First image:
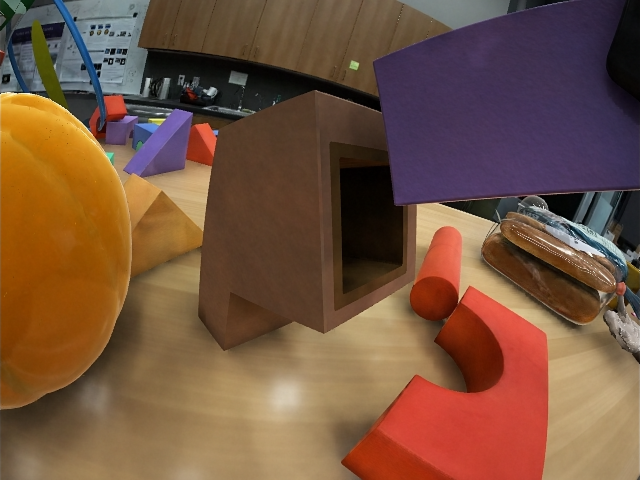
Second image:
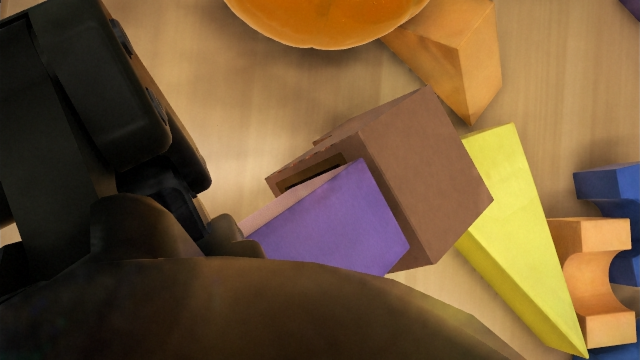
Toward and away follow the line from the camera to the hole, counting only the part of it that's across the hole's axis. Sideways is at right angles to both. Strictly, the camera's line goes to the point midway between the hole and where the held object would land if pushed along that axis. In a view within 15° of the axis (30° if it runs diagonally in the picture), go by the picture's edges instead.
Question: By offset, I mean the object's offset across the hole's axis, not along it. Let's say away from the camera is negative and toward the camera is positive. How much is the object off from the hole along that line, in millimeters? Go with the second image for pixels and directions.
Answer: +24.6 mm
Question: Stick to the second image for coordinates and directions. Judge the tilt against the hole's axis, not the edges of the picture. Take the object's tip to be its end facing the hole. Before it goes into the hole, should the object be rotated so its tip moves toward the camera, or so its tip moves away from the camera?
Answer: It should be rotated so its tip moves toward the camera.
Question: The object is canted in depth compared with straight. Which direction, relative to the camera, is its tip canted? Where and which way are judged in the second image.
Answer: Away from the camera
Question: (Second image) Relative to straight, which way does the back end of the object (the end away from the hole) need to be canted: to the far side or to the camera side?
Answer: Far side
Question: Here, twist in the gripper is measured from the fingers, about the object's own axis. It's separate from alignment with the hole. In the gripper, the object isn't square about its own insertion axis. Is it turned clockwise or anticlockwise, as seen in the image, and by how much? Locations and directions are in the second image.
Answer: anticlockwise, 2°
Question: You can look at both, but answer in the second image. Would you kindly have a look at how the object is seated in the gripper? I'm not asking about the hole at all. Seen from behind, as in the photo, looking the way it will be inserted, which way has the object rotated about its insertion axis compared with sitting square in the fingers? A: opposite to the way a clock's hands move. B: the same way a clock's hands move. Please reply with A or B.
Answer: A
